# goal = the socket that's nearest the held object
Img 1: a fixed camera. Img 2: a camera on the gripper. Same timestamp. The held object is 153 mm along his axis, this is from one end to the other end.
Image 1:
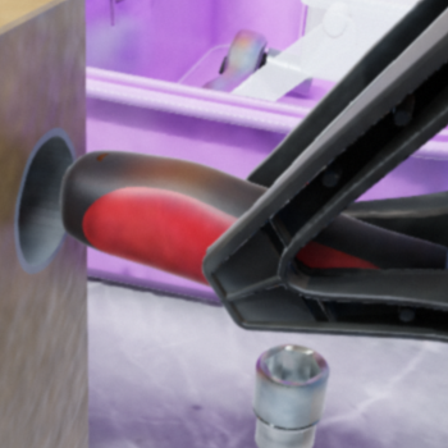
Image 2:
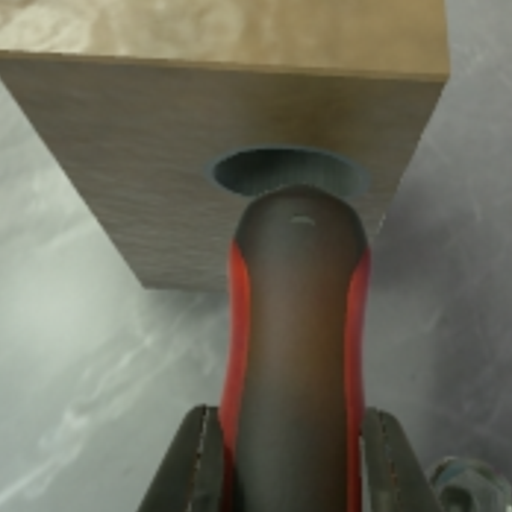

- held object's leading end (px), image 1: [67, 186]
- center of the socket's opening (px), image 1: [48, 201]
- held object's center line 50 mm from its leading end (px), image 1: [338, 265]
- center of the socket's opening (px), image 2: [287, 178]
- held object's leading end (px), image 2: [302, 190]
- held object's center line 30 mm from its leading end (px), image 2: [292, 423]
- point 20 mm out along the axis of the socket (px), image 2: [280, 318]
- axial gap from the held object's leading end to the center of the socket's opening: 0.0026 m
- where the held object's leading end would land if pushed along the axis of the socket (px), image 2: [303, 173]
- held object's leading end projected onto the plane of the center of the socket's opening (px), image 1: [53, 184]

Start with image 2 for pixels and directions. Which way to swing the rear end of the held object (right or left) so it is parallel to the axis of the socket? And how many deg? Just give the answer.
right, 0.4°

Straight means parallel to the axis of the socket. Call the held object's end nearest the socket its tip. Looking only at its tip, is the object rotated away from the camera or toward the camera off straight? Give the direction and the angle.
Toward the camera, 6.3°

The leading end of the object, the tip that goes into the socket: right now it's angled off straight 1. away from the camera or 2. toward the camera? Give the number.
2

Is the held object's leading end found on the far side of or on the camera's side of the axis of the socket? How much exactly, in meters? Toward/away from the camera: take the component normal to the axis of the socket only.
camera's side, 0.0023 m
